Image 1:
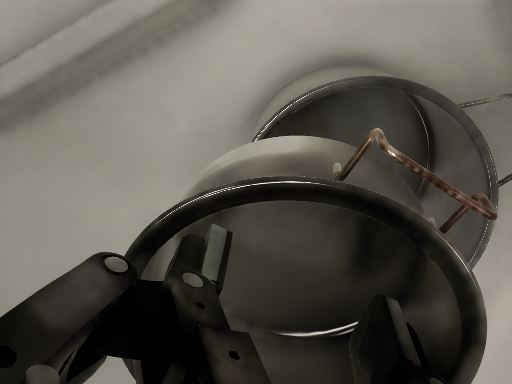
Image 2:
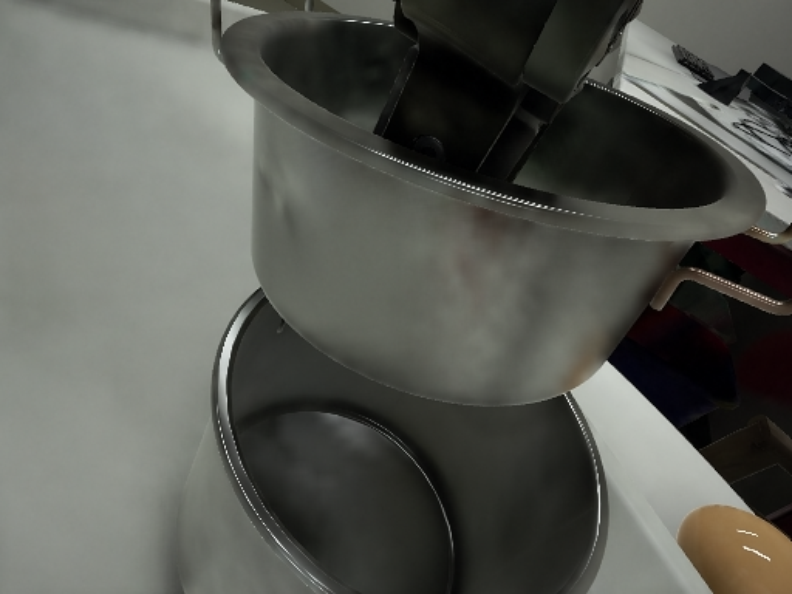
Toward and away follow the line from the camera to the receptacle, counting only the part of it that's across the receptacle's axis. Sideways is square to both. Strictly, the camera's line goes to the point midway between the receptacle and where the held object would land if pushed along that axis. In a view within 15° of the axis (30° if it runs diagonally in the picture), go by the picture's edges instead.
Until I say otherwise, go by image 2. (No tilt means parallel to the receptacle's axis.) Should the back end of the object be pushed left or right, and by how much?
Right, 13°
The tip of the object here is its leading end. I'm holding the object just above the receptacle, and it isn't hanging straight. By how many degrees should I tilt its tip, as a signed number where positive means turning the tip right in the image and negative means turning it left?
-13°
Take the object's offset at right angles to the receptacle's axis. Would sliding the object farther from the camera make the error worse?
Yes
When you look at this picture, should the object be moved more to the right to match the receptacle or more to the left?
right
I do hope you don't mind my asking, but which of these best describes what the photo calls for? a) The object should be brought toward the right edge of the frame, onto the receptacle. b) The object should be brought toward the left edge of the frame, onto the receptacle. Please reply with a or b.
a
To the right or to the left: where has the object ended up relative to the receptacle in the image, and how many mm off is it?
To the left, 17 mm
